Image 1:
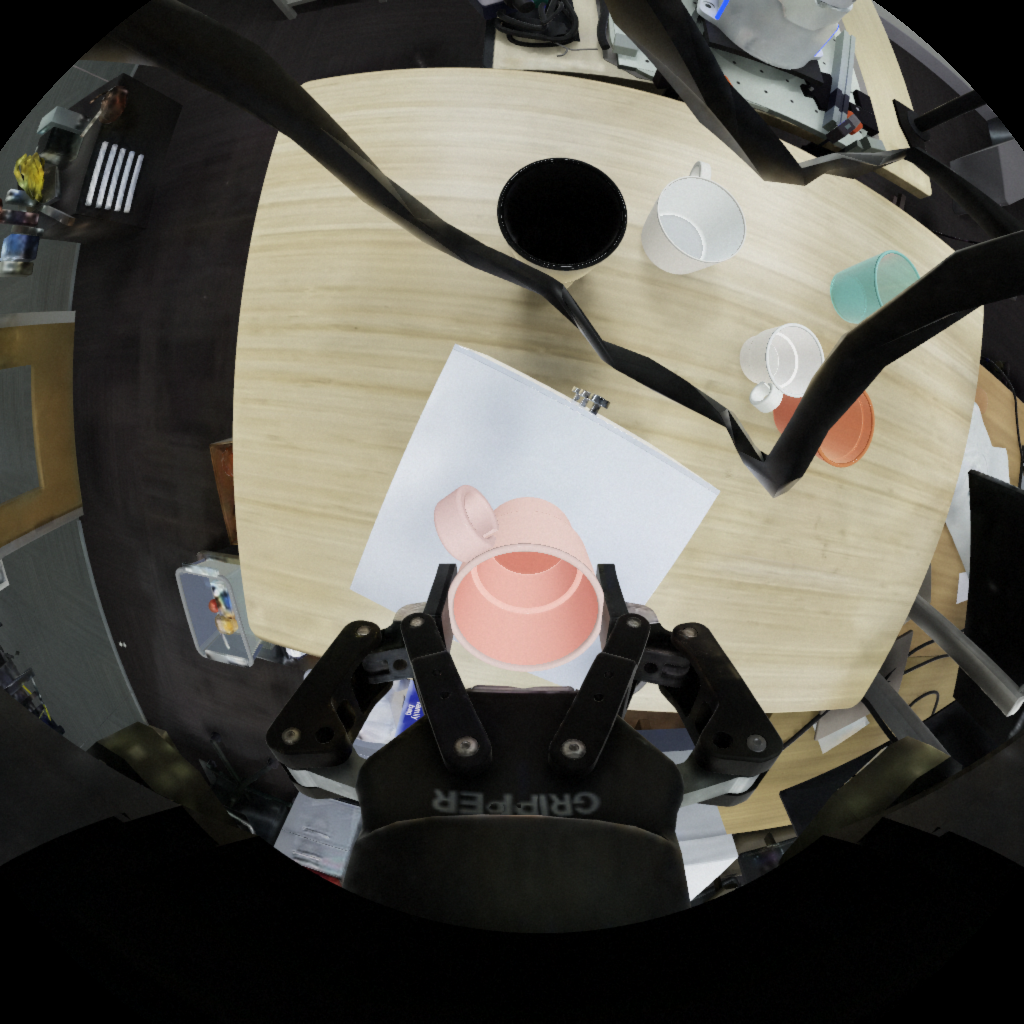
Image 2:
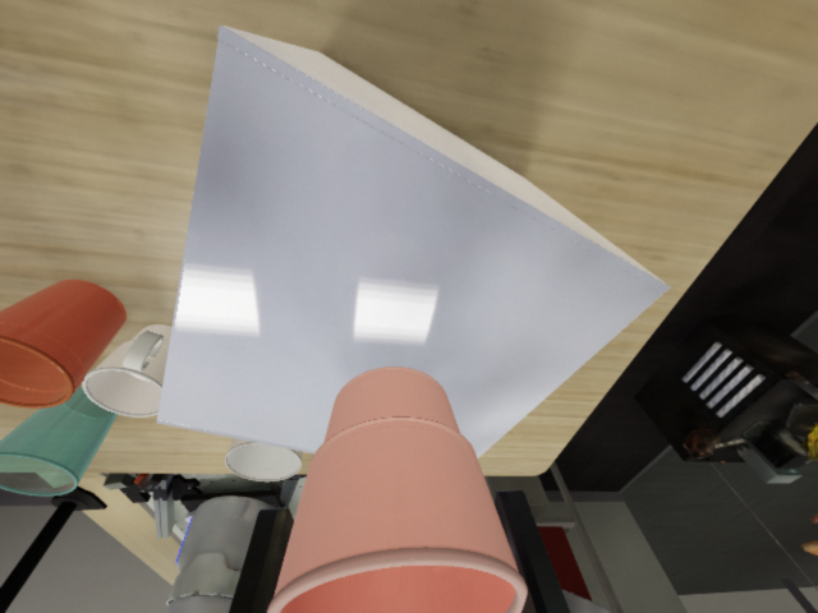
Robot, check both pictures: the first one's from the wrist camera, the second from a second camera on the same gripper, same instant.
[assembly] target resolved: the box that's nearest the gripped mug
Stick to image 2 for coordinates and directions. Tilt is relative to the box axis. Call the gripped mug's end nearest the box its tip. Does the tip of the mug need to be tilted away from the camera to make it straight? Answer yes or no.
no
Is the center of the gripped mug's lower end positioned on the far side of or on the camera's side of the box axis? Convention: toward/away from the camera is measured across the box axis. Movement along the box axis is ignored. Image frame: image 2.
far side
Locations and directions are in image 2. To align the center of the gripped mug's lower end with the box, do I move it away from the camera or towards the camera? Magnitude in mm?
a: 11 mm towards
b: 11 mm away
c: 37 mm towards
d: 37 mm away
a
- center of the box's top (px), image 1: [526, 545]
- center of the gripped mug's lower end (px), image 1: [527, 537]
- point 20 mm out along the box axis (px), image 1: [525, 559]
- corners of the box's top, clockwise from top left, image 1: [454, 343], [721, 491], [578, 692], [348, 589]
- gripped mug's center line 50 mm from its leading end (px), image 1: [526, 592]
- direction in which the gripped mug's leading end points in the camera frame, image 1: [0.05, -0.41, 0.91]
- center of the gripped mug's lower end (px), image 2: [391, 408]
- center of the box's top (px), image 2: [392, 361]
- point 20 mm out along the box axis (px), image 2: [393, 398]
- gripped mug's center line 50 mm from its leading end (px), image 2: [397, 545]
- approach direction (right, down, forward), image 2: [-0.08, -0.59, 0.81]
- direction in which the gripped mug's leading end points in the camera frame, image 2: [-0.08, -0.51, 0.86]
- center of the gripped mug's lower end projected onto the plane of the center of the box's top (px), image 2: [390, 378]
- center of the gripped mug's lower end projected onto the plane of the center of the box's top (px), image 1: [528, 526]
